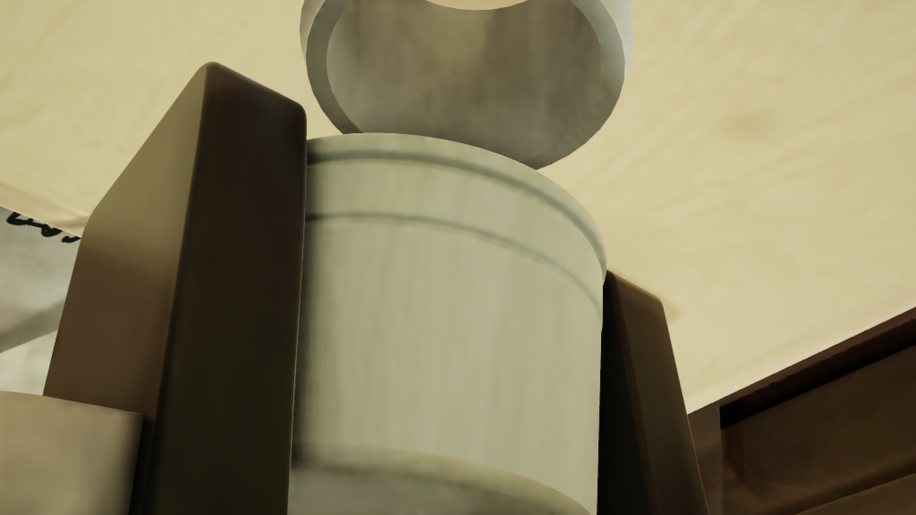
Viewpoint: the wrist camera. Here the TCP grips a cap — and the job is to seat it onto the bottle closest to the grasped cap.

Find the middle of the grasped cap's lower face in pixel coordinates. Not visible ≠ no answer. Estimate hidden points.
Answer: [408, 251]
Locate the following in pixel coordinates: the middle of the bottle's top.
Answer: [464, 77]
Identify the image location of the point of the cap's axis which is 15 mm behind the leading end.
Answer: [387, 424]
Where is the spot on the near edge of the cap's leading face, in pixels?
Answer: [412, 131]
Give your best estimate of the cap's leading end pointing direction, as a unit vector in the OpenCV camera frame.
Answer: [0.08, -0.86, 0.50]
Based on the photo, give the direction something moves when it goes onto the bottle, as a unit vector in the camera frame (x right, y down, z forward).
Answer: [0.05, -0.81, 0.59]
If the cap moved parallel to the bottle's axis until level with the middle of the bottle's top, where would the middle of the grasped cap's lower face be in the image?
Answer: [416, 165]
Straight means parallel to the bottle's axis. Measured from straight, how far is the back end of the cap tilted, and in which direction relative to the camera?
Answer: 6°, away from the camera
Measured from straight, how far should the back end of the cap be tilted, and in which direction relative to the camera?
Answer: 6°, toward the camera
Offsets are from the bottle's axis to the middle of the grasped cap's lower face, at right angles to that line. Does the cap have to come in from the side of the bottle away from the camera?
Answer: Yes
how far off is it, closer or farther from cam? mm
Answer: farther, 11 mm
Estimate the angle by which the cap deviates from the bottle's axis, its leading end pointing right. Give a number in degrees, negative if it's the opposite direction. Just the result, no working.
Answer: 1
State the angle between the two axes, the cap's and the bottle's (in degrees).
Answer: 6 degrees
